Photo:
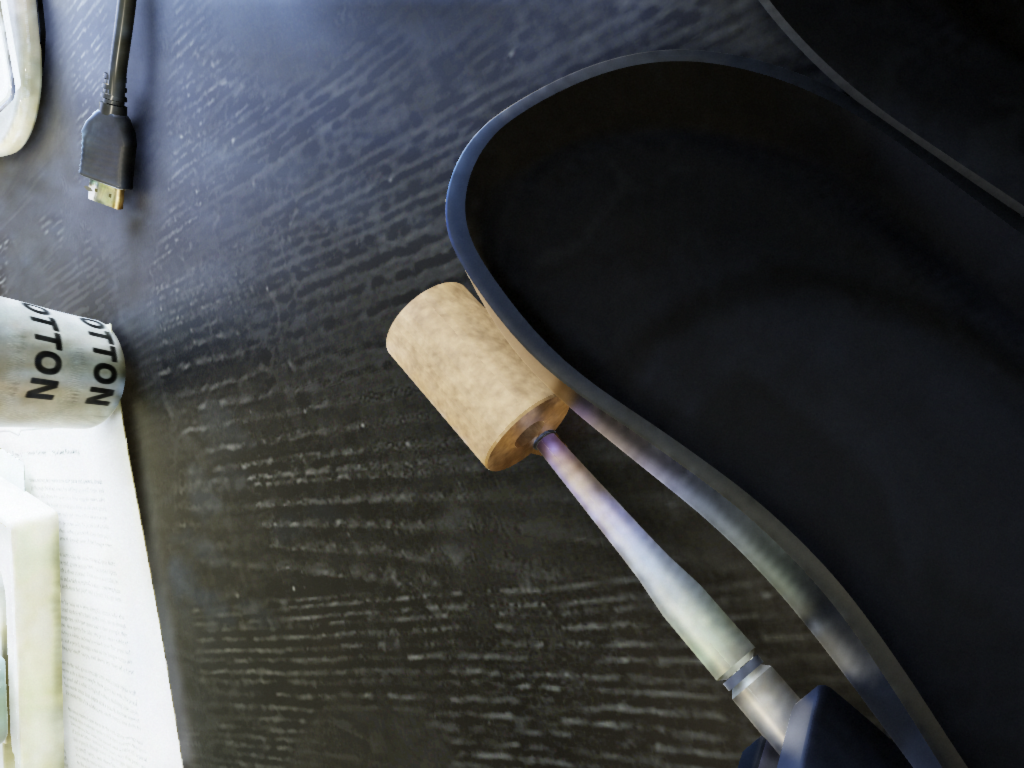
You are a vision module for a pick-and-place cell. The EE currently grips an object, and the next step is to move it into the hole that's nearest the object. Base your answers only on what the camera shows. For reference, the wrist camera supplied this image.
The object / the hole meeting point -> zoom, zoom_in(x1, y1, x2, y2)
zoom_in(490, 410, 640, 560)
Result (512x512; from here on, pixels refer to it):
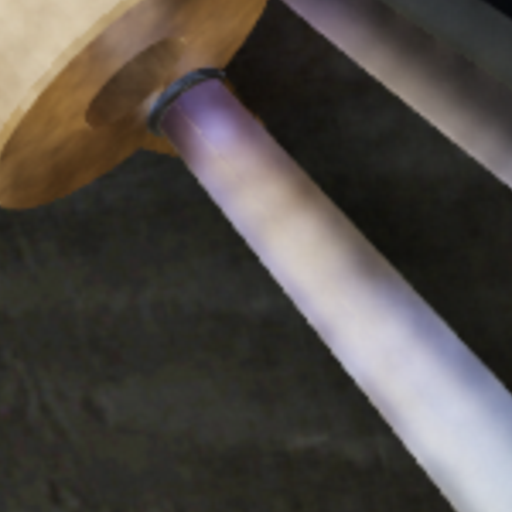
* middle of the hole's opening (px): (135,82)
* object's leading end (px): (181,97)
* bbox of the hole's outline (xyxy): [84, 36, 185, 128]
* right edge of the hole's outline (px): (184,38)
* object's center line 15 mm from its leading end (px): (328,269)
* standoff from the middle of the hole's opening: 0.04 cm
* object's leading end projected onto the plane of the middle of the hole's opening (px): (178,93)
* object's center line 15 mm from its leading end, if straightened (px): (336,268)

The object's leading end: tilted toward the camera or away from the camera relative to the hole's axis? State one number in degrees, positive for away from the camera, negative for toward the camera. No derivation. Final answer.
5

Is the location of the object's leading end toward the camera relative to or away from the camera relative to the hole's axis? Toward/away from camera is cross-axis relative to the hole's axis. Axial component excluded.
away

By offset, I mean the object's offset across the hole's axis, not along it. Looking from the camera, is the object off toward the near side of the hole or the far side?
Far side

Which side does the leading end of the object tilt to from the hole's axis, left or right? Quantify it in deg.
2 degrees right

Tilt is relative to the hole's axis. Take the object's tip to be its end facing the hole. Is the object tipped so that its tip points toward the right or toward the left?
Its tip points toward the right.
